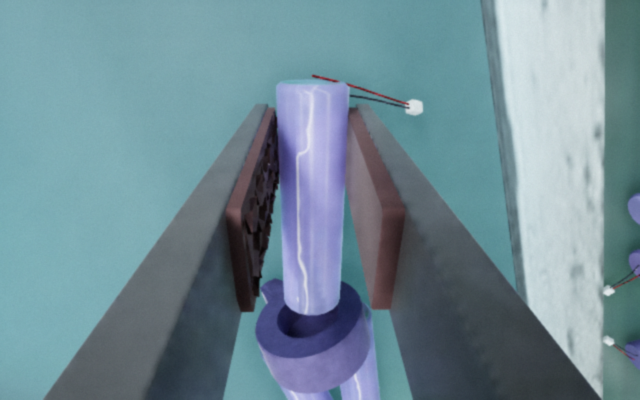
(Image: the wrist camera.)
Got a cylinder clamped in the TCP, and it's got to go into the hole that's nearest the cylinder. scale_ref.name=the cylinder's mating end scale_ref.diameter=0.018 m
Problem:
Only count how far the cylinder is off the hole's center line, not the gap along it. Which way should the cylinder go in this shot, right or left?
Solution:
It should go left.

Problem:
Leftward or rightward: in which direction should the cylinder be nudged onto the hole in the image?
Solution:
Leftward

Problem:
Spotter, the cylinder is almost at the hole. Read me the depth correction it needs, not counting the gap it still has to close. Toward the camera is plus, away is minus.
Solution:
-7.5 mm

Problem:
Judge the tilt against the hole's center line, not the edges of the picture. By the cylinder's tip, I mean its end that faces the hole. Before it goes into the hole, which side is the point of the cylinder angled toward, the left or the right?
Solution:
It's angled toward the left.

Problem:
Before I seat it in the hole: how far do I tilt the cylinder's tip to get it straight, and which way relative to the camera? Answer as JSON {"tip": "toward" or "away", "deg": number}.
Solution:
{"tip": "toward", "deg": 3.8}

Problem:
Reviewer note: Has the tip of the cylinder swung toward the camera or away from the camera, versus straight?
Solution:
The tip has swung 3.8° away from the camera.
